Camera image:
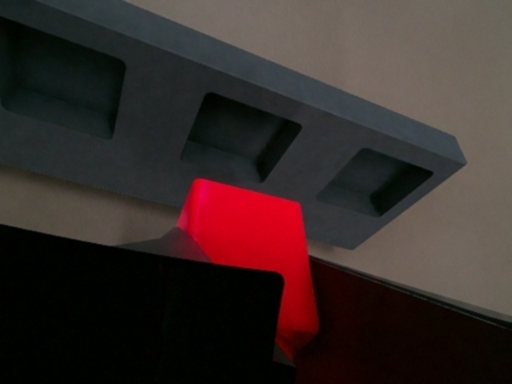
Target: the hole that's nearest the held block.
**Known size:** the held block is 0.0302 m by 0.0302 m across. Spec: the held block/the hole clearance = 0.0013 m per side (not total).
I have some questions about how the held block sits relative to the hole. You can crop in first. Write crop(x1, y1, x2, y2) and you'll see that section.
crop(140, 80, 390, 330)
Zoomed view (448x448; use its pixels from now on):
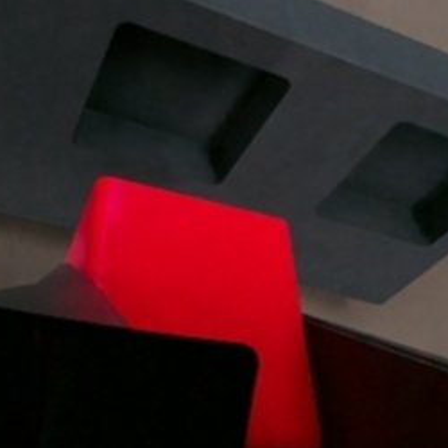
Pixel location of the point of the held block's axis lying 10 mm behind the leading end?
(165, 310)
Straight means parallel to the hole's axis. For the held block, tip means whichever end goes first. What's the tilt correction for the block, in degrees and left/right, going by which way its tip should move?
2° right
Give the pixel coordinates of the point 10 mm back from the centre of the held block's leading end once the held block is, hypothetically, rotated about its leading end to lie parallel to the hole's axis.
(162, 314)
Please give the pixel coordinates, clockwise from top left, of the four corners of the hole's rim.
(119, 18), (294, 81), (218, 187), (68, 144)
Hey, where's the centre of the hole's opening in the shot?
(175, 114)
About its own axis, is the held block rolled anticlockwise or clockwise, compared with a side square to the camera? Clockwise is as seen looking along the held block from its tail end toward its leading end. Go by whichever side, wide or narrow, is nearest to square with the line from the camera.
clockwise
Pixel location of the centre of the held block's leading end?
(165, 258)
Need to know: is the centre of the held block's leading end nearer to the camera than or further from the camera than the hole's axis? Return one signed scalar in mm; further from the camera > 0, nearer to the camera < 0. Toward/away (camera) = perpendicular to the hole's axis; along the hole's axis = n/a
2
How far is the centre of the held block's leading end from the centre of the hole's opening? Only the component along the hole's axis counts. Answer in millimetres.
31 mm
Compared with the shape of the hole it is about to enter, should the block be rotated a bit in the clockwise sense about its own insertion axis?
Yes
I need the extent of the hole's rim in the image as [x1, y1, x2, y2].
[68, 18, 294, 187]
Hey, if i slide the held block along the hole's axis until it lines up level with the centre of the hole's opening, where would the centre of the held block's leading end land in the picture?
(173, 121)
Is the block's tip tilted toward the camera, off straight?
No.
